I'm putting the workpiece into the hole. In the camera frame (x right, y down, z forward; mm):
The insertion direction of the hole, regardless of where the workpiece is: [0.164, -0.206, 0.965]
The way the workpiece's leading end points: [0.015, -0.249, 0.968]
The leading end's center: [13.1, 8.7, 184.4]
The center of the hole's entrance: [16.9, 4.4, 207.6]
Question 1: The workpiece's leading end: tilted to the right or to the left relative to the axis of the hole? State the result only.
left

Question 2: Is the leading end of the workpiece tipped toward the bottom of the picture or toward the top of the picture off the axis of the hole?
up

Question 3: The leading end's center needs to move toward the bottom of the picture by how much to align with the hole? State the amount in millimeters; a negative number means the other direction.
0.6
